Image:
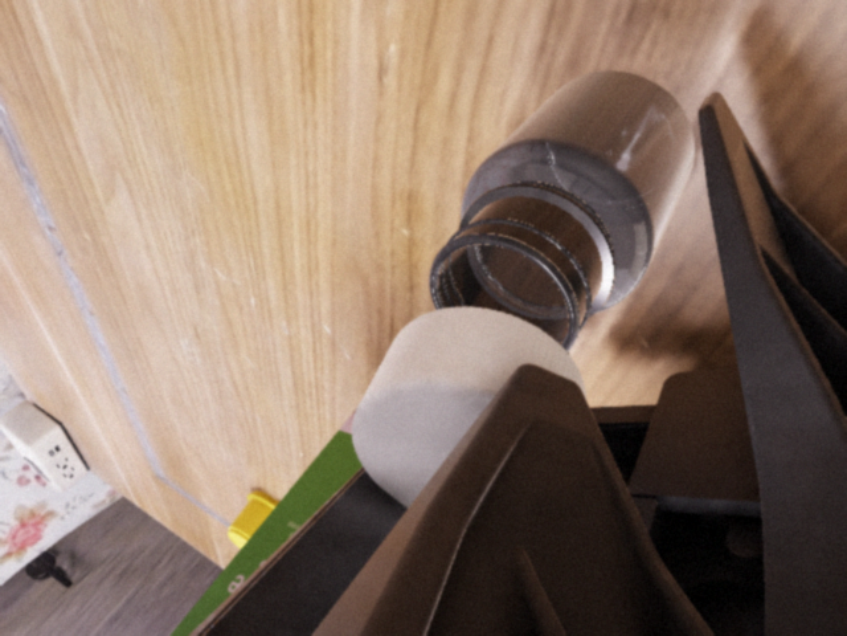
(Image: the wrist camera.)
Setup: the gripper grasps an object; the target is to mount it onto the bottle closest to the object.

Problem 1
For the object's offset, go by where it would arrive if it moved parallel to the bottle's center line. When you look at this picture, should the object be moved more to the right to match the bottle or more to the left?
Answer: left
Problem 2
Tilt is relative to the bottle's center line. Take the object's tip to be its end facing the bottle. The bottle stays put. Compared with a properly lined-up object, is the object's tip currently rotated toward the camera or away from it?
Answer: The tip is rotated 8° away from the camera.
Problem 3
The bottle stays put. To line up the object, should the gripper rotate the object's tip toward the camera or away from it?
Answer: Rotate the tip 8° toward the camera.
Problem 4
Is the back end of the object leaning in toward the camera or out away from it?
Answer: toward
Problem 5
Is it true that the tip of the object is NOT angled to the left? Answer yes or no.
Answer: no
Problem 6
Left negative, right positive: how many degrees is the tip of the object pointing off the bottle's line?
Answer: -10°
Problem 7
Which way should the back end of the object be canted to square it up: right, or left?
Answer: It should be canted left.
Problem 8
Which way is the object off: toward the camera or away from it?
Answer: Away from the camera, 1.8 mm.
